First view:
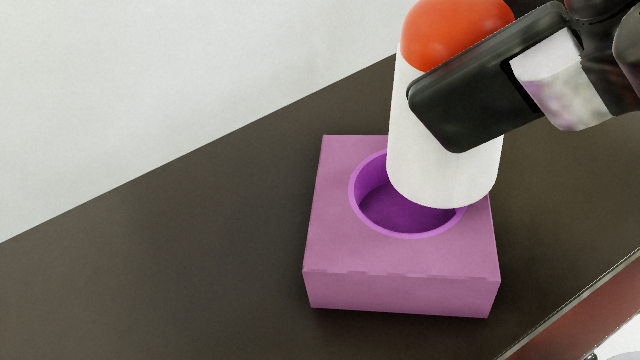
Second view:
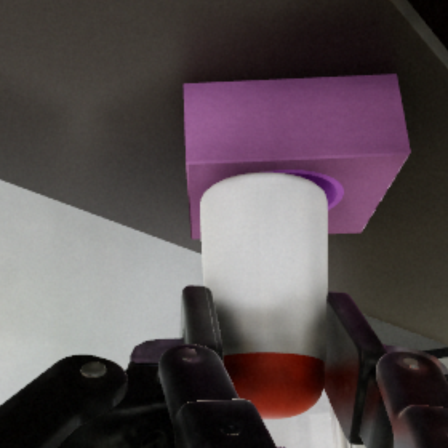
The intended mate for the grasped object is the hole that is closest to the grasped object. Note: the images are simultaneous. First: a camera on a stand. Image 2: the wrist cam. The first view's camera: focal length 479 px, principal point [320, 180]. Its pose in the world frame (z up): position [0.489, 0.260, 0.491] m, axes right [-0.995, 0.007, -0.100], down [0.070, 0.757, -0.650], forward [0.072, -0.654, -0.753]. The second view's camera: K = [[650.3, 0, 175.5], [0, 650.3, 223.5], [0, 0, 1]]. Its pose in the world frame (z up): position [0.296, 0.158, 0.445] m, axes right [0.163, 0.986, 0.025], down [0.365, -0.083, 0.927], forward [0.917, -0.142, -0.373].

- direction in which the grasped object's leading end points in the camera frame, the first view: [0.09, 0.69, 0.72]
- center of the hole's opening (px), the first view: [407, 188]
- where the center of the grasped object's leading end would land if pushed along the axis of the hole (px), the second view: [261, 185]
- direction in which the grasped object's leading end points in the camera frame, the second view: [0.03, -0.93, 0.37]

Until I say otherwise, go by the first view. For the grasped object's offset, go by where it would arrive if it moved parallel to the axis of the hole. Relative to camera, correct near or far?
Near

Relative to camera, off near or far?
Far
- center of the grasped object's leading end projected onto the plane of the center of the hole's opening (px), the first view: [438, 178]
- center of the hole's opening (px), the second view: [275, 199]
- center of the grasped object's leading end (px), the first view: [439, 171]
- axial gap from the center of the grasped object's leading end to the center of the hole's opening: 3 mm
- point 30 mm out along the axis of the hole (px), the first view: [411, 120]

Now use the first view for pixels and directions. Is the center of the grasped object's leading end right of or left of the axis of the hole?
right
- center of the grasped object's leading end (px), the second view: [262, 197]

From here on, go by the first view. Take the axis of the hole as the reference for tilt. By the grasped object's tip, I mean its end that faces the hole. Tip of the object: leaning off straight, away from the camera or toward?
Toward

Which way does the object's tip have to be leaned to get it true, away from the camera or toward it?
Away
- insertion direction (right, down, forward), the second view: [-0.02, -0.93, 0.37]
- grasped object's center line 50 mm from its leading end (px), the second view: [266, 382]
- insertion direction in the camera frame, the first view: [0.10, 0.65, 0.75]
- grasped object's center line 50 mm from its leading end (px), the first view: [457, 30]
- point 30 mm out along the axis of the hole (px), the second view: [284, 299]

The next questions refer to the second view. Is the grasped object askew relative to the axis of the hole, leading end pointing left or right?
right

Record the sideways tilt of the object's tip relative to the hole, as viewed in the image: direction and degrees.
Right, 3°

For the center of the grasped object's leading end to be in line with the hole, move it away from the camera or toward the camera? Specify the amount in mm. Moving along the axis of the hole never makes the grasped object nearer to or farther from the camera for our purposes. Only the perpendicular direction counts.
away, 11 mm

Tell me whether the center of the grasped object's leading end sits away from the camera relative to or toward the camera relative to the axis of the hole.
toward
